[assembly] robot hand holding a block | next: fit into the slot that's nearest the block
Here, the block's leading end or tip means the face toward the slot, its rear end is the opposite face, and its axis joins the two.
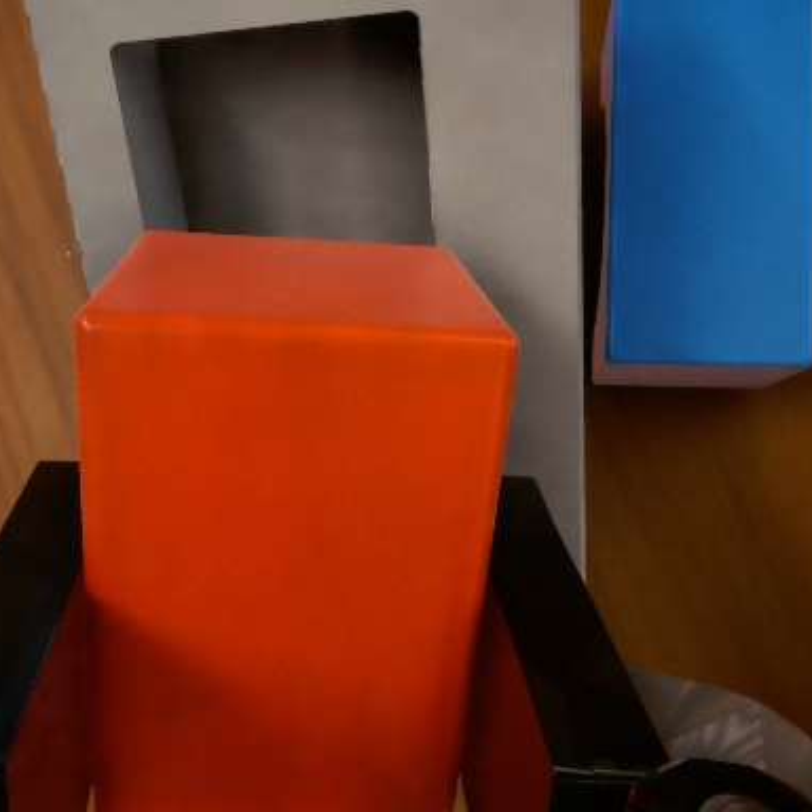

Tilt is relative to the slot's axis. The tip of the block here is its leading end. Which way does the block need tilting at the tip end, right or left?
Right
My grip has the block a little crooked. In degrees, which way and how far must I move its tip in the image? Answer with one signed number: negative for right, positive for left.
-5°
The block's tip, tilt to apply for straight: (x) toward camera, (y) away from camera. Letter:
x
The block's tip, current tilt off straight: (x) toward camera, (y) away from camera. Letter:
y
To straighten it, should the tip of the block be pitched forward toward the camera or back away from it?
The tip should be pitched forward toward the camera.
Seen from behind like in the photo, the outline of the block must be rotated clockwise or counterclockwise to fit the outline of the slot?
counterclockwise
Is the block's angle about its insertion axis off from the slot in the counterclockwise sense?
No.
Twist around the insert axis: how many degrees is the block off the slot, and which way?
10°, clockwise
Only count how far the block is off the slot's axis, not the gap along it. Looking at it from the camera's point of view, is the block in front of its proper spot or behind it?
behind
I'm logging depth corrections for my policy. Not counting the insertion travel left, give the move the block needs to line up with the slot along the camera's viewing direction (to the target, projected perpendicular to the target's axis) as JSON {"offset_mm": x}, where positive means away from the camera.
{"offset_mm": -17}
